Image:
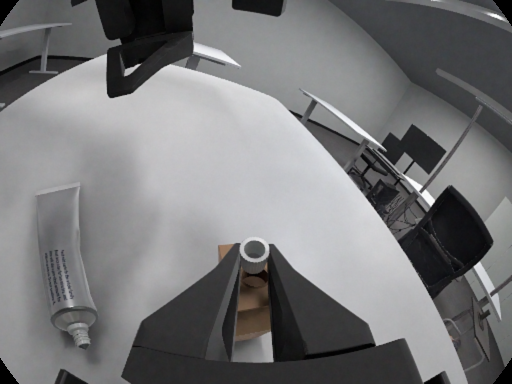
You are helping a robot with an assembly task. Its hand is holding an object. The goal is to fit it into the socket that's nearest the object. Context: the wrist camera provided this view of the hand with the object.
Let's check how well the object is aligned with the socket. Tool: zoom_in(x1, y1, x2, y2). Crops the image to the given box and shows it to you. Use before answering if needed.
zoom_in(200, 210, 300, 310)
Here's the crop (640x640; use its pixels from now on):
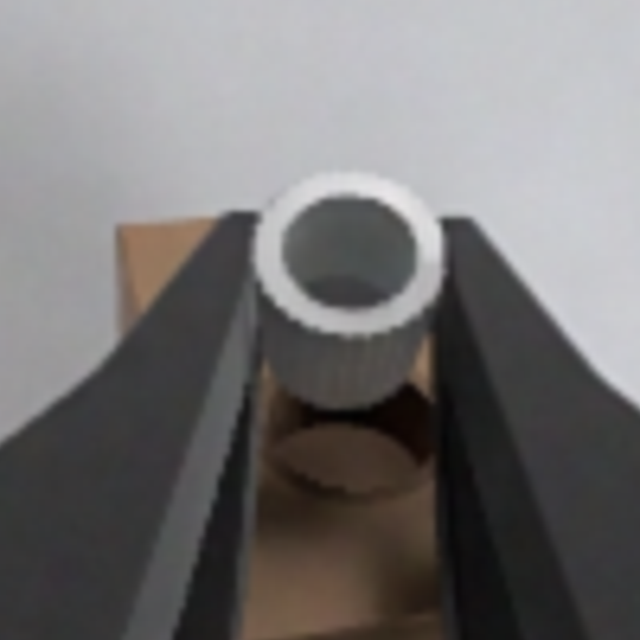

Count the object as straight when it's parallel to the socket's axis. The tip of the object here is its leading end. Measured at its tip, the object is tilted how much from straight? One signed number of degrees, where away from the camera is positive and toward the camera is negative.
+17°

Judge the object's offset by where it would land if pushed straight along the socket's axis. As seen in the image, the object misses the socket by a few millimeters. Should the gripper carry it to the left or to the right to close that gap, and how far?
To the right, 2.2 mm

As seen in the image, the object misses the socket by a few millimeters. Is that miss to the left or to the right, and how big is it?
To the left, 2.2 mm
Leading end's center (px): [339, 342]
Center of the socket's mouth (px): [352, 423]
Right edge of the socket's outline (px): [439, 433]
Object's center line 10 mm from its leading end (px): [345, 288]
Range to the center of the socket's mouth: 13.0 cm
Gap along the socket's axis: 10.4 mm
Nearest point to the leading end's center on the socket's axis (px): [362, 348]
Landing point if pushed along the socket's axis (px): [329, 418]
